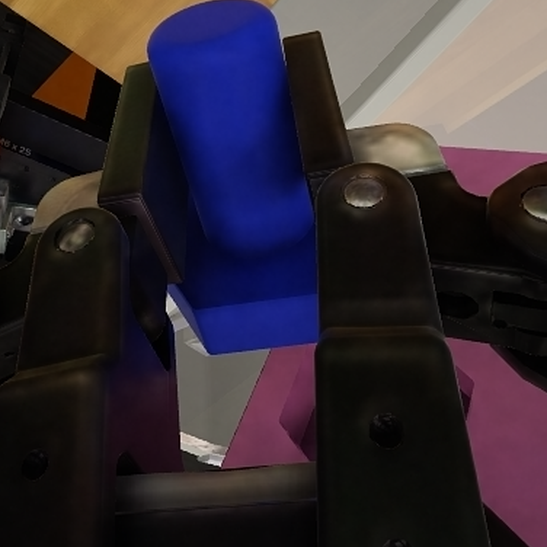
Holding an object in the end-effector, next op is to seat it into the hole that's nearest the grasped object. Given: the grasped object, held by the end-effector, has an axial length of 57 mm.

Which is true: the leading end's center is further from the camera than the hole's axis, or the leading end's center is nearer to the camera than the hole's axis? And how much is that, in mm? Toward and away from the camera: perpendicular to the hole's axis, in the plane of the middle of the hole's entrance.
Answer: Further, 7.0 mm
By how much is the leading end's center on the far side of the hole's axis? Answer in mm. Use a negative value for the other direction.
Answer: 7.0
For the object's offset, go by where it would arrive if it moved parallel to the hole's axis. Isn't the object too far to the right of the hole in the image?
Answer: No
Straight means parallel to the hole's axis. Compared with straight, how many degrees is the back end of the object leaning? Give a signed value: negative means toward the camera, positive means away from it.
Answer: +4°
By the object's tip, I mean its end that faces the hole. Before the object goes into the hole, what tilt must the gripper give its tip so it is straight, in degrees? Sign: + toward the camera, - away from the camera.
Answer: -4°
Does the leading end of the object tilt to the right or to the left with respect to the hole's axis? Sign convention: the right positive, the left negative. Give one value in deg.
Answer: -12
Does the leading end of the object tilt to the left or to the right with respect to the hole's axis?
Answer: Left
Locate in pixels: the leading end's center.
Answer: (270, 262)
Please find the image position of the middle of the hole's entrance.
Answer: (372, 402)
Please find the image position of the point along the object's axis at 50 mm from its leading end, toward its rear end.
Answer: (216, 56)
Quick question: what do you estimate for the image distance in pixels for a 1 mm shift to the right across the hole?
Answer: 3.9
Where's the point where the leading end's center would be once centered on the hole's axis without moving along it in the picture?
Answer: (298, 277)
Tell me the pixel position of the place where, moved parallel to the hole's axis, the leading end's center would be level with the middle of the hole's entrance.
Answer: (346, 386)
